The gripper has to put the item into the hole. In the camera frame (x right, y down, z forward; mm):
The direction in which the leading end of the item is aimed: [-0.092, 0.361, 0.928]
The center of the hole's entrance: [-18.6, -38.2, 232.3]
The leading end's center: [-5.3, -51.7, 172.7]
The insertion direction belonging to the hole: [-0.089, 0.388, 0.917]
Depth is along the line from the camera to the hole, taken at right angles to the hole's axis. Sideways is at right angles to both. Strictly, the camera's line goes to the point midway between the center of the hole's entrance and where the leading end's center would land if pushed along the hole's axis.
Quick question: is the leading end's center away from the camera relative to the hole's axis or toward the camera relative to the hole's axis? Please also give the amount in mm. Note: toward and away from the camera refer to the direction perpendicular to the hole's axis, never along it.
Toward, 10.6 mm

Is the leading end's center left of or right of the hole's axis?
Right

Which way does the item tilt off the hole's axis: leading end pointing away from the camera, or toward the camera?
Away
